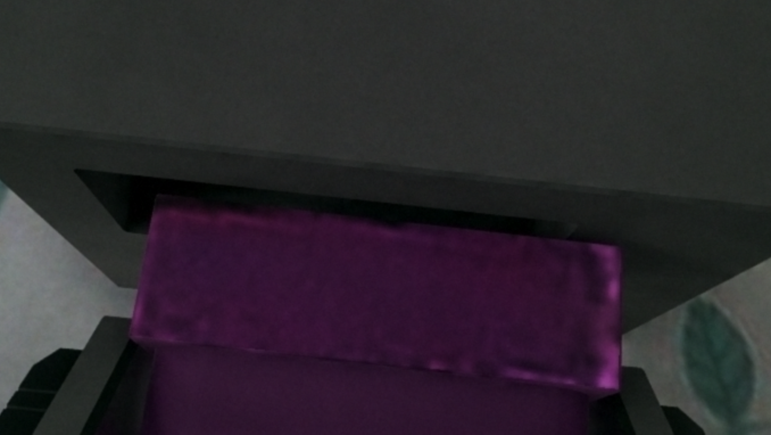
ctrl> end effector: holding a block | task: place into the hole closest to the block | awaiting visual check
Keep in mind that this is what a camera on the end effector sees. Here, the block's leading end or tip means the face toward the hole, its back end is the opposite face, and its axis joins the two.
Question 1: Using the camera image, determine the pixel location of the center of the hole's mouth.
(327, 228)
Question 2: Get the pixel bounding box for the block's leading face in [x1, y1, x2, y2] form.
[154, 192, 625, 293]
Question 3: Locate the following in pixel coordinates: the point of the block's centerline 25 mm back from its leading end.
(366, 422)
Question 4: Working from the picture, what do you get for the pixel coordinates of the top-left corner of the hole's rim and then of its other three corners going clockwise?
(71, 167), (580, 224), (531, 276), (125, 232)
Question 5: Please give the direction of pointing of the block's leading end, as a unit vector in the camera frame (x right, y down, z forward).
[0.10, -0.92, 0.37]
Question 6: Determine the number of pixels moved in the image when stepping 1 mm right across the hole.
6.7
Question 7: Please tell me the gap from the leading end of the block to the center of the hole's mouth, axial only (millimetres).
1.7 mm
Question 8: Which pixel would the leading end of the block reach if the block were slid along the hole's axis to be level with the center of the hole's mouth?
(385, 237)
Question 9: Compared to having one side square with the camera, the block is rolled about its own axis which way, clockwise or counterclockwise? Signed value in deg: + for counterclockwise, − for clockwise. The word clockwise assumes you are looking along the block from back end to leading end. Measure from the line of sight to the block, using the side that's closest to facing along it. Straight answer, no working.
-2
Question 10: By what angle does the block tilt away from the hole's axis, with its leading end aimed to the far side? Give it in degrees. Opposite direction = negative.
1
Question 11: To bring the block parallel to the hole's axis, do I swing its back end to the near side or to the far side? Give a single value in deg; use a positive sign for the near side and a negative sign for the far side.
-1
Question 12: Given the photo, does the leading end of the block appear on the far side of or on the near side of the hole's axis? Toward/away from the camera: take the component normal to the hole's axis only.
Far side
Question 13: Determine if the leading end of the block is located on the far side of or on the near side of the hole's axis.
Far side
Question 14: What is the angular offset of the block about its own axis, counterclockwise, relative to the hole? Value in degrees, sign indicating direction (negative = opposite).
-1
